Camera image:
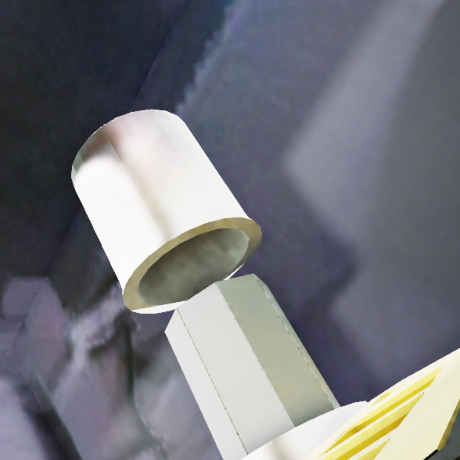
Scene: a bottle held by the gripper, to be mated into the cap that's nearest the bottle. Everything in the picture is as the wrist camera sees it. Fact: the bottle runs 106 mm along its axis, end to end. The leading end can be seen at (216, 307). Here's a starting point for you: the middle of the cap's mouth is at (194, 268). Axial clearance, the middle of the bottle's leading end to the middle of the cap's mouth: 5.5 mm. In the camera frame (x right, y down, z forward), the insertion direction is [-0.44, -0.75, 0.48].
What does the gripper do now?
Tilt the bottle's tail end 3° to the far side, pivoting on its leading end. Shift the bottle 4.5 mm to the near side. Then guide it straight in.
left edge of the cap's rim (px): (140, 299)
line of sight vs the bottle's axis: 67°
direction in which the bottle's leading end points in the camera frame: [-0.41, -0.74, 0.53]
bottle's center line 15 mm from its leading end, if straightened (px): (266, 395)
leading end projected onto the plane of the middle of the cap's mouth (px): (199, 279)
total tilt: 3°
